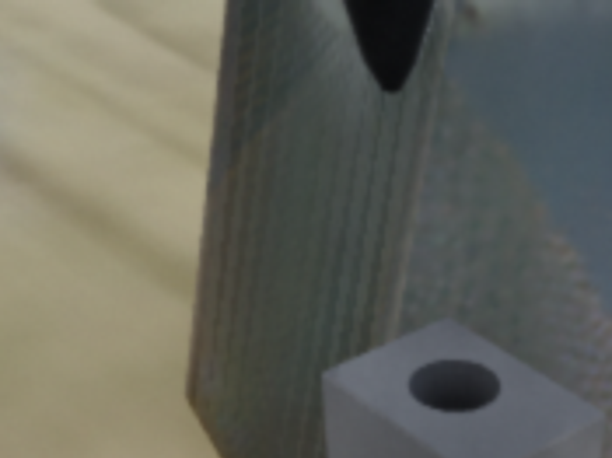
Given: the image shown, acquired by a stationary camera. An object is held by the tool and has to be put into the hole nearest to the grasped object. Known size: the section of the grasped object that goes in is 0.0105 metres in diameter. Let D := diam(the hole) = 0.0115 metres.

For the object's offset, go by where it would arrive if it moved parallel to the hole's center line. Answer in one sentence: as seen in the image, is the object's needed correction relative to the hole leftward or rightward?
Its needed correction is rightward.
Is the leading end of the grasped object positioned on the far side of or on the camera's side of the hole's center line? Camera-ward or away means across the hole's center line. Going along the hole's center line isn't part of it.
far side
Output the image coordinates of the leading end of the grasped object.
[391, 88]
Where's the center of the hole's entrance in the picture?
[454, 385]
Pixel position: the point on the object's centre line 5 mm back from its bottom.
[390, 36]
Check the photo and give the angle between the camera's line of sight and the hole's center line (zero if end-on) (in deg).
57°
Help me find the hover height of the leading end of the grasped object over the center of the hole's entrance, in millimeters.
33.9 mm
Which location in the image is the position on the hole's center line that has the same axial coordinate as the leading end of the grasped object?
[462, 100]
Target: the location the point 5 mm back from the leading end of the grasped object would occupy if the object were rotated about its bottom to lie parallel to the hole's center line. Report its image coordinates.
[390, 36]
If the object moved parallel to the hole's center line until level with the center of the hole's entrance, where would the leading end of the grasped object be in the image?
[395, 371]
